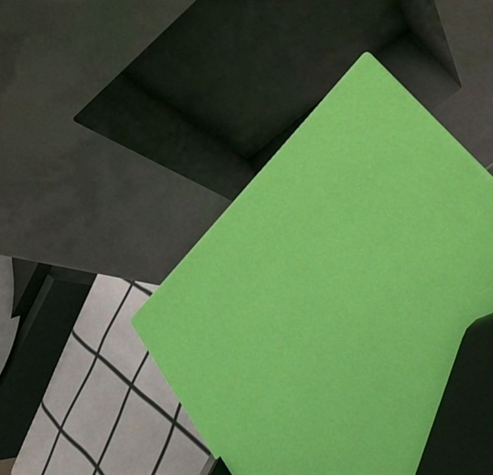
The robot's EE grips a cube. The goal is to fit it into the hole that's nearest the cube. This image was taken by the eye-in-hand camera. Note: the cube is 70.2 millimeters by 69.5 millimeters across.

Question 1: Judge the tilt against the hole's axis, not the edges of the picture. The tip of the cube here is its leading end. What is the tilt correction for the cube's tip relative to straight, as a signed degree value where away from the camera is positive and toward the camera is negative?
+12°

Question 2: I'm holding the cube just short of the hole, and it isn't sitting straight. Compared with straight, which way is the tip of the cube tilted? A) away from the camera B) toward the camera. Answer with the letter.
B

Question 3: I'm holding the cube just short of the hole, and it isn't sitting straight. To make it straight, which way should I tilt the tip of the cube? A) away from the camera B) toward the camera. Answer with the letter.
A

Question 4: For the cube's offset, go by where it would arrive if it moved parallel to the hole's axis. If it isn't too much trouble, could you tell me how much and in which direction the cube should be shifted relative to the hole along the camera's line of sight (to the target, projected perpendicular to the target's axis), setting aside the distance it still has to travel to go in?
13 mm toward the camera

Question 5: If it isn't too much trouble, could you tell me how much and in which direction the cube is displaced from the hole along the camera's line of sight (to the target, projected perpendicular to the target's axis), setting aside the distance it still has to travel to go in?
13 mm away from the camera

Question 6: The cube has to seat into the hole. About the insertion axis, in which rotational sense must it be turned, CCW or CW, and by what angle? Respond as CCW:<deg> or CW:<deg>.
CW:7

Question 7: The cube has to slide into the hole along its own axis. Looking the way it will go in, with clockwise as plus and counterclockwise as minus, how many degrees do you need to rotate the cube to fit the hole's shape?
+7°

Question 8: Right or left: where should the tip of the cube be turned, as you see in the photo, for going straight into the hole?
right

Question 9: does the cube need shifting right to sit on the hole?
yes

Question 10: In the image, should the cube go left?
No

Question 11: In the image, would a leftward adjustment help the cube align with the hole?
No
